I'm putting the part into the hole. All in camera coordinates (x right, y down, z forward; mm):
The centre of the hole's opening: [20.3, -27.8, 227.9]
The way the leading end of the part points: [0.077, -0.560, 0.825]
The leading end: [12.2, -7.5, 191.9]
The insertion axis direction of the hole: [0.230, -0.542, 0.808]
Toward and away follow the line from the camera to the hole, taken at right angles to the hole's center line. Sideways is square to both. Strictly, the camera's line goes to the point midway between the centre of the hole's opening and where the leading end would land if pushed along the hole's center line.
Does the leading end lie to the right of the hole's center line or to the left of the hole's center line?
Right

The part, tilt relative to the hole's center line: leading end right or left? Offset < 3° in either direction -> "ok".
Left

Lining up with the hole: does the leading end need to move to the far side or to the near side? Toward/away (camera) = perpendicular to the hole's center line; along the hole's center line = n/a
Far side
